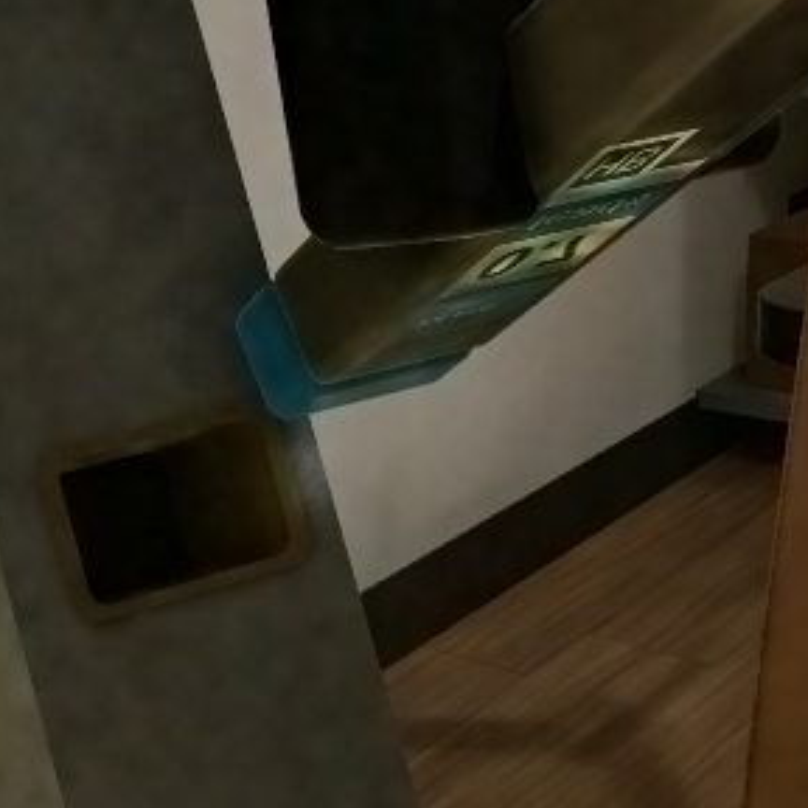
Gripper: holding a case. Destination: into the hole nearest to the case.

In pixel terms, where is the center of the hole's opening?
[177, 508]
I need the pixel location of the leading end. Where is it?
[333, 352]
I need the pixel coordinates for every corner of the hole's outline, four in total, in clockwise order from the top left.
[55, 462], [256, 412], [294, 551], [94, 609]
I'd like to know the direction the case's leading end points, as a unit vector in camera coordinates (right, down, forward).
[-0.35, 0.39, 0.85]
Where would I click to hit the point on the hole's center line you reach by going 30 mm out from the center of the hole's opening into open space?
[332, 461]
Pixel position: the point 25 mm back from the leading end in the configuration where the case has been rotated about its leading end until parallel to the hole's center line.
[486, 290]
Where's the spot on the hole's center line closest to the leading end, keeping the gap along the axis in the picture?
[249, 486]
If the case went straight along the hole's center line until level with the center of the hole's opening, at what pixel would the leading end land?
[258, 382]
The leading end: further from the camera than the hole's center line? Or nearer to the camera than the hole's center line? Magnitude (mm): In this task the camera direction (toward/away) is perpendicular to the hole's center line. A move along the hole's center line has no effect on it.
12.7 mm further
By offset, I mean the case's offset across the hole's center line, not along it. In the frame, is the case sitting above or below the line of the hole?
Above
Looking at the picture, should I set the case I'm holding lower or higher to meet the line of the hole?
lower
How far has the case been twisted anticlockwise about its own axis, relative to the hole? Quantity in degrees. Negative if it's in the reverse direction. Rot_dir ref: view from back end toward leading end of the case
0
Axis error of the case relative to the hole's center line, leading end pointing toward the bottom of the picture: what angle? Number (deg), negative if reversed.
11
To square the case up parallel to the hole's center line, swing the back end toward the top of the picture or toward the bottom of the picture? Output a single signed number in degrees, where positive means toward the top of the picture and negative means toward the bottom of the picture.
-11
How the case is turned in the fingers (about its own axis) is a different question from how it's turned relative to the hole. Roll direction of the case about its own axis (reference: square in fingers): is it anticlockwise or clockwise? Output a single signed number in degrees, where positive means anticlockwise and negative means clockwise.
0
